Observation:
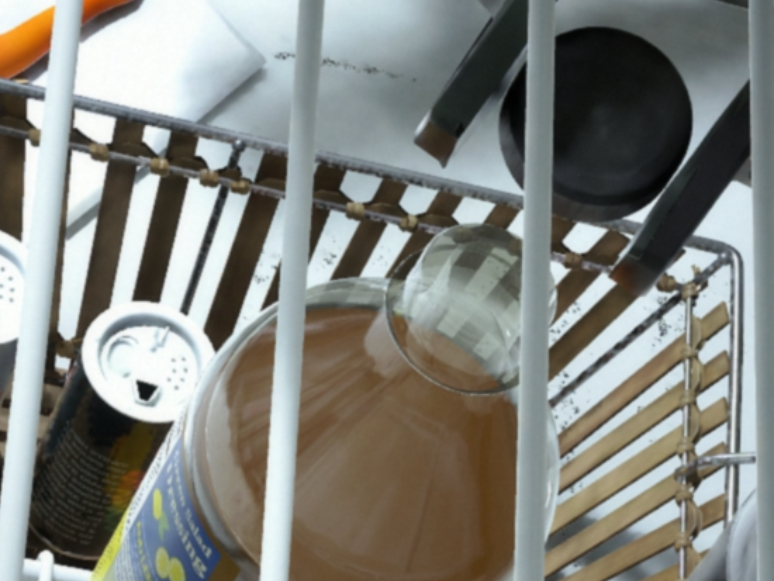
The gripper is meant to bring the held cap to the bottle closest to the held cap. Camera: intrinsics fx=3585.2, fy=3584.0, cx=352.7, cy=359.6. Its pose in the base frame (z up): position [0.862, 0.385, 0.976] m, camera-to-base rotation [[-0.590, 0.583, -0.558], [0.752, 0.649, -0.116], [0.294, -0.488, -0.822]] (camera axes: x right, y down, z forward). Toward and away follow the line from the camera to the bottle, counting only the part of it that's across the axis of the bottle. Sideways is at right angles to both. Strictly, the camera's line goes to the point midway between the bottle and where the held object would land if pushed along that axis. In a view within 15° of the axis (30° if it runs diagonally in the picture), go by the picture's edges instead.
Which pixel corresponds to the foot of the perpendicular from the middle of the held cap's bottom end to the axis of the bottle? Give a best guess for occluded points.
(553, 184)
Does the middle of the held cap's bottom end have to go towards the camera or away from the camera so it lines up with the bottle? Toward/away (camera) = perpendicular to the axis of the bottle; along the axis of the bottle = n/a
Towards
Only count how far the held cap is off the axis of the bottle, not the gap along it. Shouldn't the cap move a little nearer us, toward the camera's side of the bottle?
Yes
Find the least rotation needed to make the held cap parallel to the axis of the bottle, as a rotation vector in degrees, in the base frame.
[4, -21, 0]
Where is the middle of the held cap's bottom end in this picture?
(590, 132)
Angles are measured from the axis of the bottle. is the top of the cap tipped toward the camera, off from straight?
yes
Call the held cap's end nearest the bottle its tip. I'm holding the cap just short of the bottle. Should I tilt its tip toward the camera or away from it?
Toward the camera.
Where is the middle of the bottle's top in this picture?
(490, 282)
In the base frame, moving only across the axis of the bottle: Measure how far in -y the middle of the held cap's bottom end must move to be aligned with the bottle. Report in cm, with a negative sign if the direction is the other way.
-0.18
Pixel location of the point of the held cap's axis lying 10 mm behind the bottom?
(600, 116)
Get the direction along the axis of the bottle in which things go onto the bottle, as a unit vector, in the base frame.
[0.00, 0.00, -1.00]
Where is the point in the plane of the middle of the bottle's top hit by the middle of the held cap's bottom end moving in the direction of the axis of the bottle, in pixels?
(526, 230)
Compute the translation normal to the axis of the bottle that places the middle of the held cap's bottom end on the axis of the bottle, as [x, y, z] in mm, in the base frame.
[13.2, 1.8, 0.0]
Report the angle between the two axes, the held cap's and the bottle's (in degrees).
22
